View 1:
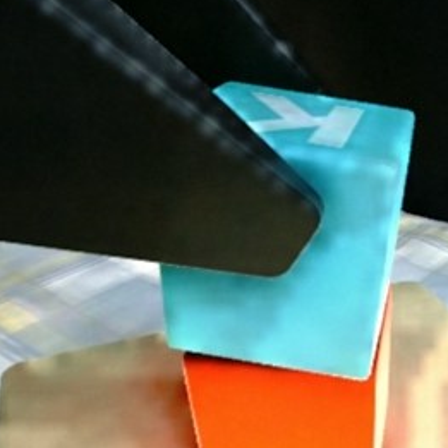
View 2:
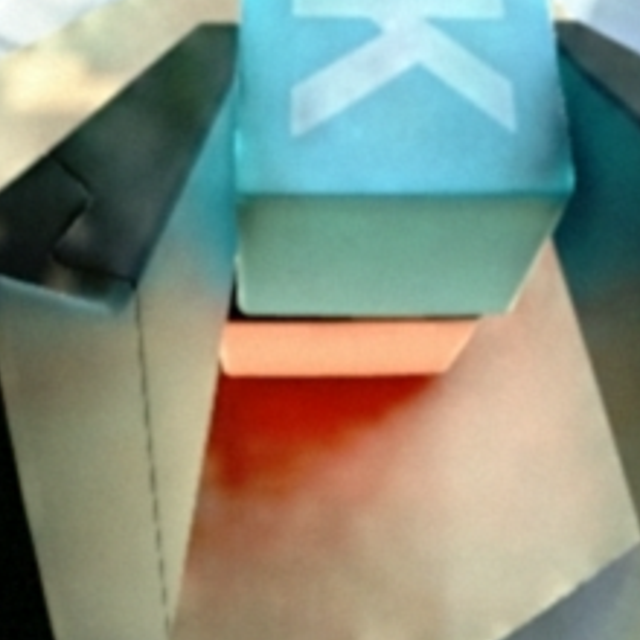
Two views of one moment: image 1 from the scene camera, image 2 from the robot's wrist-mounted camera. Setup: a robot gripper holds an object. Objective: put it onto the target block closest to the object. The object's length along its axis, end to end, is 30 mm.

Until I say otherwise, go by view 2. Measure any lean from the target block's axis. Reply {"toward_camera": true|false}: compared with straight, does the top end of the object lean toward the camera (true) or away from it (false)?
{"toward_camera": false}
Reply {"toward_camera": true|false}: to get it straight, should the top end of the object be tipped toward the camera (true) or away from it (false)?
{"toward_camera": true}
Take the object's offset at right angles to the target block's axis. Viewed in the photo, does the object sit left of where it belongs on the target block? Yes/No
No
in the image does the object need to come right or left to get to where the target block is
left
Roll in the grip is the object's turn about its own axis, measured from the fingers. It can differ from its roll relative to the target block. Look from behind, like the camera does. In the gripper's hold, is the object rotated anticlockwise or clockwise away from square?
It's rotated clockwise by 2 degrees.
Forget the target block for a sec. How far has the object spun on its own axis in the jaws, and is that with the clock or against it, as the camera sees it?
2 degrees with the clock
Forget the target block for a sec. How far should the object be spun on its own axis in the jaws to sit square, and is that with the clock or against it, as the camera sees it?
2 degrees against the clock
